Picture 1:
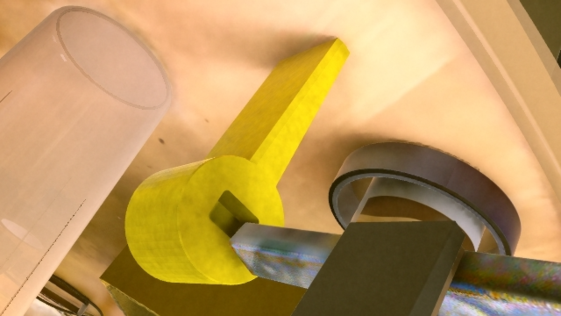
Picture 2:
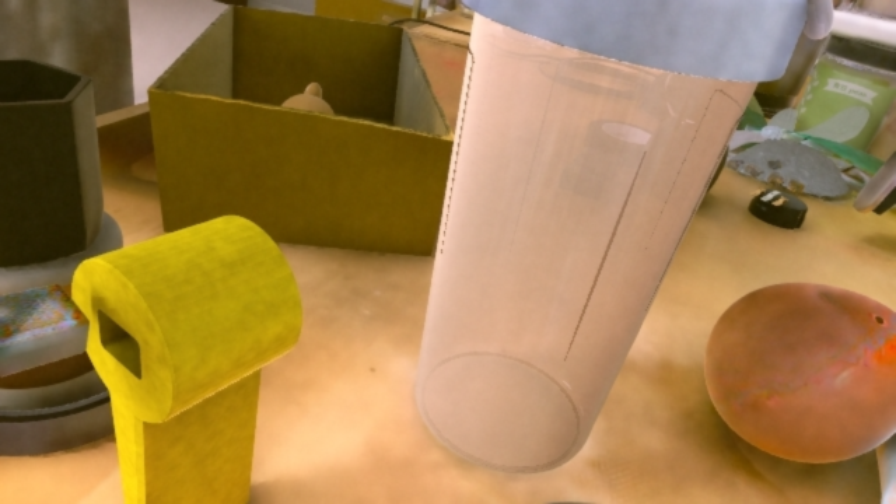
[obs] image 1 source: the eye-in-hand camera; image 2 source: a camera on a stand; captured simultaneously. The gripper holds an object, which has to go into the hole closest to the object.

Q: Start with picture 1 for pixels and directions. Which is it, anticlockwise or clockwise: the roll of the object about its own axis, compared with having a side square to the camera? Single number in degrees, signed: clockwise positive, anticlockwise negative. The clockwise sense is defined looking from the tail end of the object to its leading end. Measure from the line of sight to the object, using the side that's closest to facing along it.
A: +35.8
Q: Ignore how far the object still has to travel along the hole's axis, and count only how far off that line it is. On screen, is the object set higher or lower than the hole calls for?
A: lower
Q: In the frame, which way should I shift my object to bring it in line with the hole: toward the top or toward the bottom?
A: top
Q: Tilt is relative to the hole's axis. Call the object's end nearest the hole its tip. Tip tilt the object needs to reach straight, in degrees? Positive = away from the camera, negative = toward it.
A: -1.9°
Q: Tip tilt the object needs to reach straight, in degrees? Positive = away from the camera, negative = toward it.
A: -1.9°
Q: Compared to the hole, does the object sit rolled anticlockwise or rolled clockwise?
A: clockwise
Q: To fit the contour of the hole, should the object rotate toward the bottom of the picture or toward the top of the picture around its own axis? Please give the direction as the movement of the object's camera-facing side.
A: down
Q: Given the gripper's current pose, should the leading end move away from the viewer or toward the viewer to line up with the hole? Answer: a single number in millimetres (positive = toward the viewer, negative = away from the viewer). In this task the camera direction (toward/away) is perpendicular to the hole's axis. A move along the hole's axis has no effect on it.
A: +0.4
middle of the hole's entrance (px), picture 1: [234, 219]
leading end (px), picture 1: [248, 248]
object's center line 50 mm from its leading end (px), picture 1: [376, 272]
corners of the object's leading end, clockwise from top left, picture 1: [245, 220], [270, 254], [251, 276], [224, 242]
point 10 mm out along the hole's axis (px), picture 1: [255, 216]
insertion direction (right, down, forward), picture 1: [-0.62, 0.13, 0.77]
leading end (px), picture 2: [74, 316]
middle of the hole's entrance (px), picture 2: [119, 344]
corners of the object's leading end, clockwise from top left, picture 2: [60, 280], [92, 320], [88, 353], [57, 313]
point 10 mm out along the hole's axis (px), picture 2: [70, 365]
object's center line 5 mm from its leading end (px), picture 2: [47, 323]
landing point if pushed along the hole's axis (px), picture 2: [101, 306]
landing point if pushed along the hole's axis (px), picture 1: [237, 248]
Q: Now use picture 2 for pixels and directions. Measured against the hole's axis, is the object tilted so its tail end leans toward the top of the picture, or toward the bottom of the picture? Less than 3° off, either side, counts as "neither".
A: up
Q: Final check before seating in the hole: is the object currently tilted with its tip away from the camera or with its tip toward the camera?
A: It is tilted with its tip 1.9° away from the camera.
